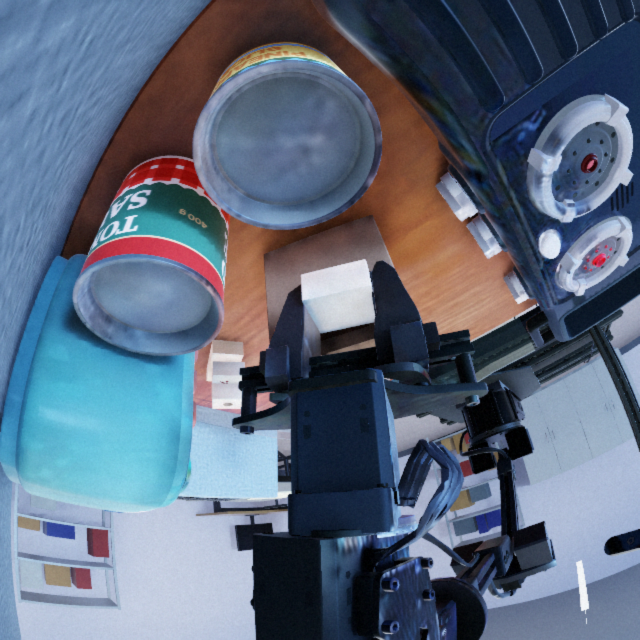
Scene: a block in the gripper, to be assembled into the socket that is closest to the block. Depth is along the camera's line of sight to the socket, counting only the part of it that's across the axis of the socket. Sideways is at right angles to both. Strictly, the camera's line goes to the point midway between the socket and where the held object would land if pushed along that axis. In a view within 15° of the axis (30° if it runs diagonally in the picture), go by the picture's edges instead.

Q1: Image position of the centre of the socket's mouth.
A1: x=336, y=321
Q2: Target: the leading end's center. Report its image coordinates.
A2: x=348, y=314
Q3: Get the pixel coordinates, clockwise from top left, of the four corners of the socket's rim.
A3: x=306, y=318, x=362, y=299, x=369, y=325, x=310, y=344
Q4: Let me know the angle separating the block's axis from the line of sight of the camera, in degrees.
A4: 34.7
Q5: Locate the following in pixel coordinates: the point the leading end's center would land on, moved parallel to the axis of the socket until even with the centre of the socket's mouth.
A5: x=349, y=316
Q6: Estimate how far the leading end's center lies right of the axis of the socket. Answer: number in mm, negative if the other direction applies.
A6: 7
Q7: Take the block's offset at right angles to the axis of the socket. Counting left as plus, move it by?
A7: 7 mm
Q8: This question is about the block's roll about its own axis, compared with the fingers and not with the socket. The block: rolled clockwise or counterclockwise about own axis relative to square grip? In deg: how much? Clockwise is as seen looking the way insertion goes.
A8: 1.9 deg counterclockwise
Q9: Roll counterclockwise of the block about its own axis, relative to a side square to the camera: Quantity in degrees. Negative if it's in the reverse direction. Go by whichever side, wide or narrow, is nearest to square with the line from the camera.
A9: -11.2
